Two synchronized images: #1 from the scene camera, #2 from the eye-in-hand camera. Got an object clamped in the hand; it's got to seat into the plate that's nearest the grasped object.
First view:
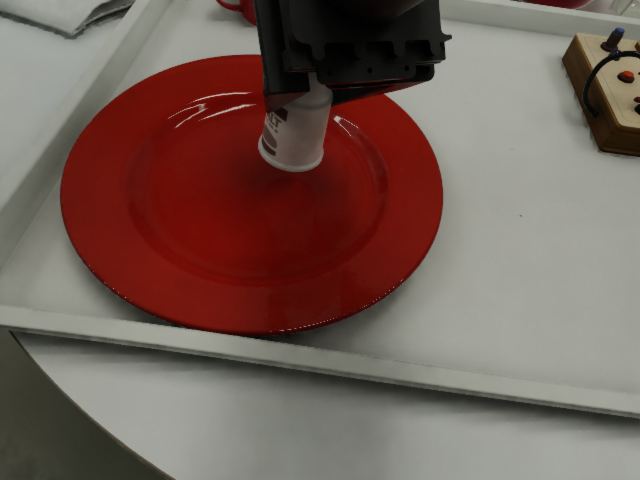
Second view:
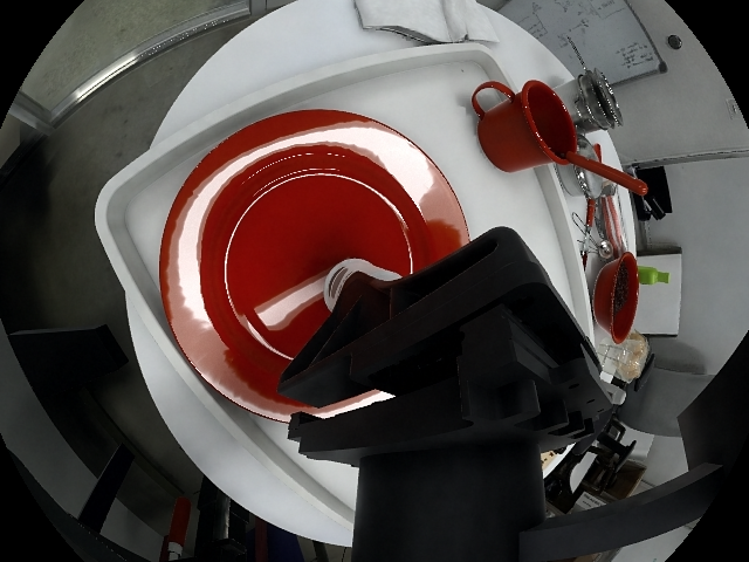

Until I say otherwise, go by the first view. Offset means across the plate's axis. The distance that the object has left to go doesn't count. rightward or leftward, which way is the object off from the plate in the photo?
rightward

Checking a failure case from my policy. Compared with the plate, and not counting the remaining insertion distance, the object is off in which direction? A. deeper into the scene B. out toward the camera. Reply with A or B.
A

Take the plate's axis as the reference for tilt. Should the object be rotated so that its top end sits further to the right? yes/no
no

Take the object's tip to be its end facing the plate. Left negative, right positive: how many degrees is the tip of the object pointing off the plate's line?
-7°

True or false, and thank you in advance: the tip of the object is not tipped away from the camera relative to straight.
True

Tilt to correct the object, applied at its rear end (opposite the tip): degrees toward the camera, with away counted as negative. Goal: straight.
2°

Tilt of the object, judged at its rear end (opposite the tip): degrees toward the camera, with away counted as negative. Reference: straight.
-2°
